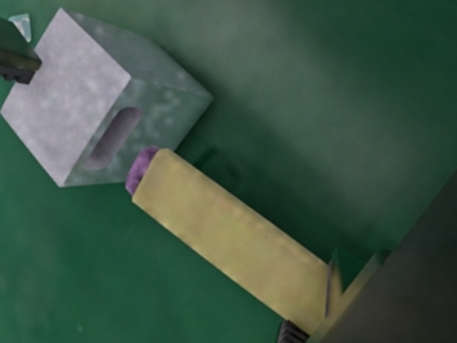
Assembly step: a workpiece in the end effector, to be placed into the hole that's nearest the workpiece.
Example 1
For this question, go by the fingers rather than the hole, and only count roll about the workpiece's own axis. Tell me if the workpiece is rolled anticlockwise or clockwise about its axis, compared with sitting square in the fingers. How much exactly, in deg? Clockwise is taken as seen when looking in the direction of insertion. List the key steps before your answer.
Across its leading end, its midline runs from [125, 185] to [148, 143]
Square in the fingers, that would run from [126, 185] to [147, 143]
So it's rolled about 1° clockwise
Answer: 1° clockwise
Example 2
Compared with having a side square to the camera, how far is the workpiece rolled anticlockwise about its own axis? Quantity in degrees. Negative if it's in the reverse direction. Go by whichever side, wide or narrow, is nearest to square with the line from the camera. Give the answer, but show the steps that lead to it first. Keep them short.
Across its leading end, its midline runs from [125, 185] to [148, 143]
Square to the camera, that would run from [121, 185] to [152, 144]
So it's rolled about 21° anticlockwise
Answer: 21
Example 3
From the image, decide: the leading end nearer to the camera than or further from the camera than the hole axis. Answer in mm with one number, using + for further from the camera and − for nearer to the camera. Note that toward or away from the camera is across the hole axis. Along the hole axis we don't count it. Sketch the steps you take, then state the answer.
Leading end at [136, 164], hole at [113, 139]
Gap along the axis ≈ 11.5 mm
Pushed straight in, it lands at [115, 141]
Its miss has a component of 2.8 px further from the camera
Scale that way ≈ 1.53 px/mm
Offset = 2.8 / 1.53 = 1.8 mm
Answer: 1.8
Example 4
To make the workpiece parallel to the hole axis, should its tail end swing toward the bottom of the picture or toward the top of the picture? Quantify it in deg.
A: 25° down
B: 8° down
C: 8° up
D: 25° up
B
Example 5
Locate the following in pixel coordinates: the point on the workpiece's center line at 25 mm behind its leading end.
[197, 210]
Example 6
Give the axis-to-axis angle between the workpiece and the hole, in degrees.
8
